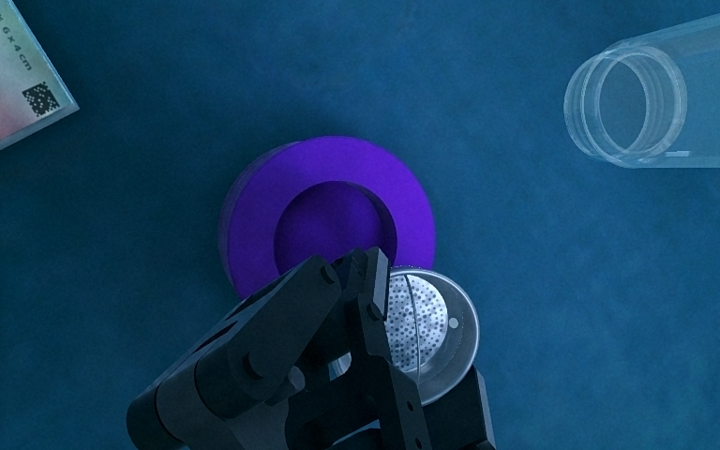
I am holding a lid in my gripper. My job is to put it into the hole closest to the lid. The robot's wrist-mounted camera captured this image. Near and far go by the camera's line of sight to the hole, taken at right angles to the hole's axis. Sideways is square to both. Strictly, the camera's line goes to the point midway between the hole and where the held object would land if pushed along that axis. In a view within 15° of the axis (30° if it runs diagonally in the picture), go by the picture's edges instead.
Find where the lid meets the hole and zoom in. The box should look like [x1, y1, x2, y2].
[180, 70, 560, 450]
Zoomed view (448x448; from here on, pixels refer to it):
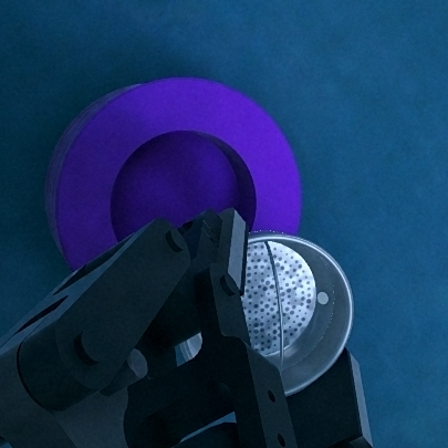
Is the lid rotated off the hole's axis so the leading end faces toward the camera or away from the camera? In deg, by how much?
away, 2°
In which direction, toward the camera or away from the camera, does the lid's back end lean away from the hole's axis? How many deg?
toward, 2°
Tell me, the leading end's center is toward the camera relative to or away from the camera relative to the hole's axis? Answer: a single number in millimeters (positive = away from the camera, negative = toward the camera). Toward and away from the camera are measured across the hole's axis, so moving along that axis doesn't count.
+20.5
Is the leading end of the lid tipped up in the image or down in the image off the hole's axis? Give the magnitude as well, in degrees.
up, 12°
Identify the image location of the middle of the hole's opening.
(185, 206)
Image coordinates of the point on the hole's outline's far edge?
(246, 240)
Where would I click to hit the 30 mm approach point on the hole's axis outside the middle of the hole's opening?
(211, 217)
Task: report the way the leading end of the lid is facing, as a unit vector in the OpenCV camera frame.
[-0.17, -0.24, 0.96]
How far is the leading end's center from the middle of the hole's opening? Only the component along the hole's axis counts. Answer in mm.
42.9 mm
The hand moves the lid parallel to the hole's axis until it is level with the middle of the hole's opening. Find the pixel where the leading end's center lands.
(212, 270)
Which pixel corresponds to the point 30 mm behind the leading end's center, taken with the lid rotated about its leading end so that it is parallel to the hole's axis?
(297, 326)
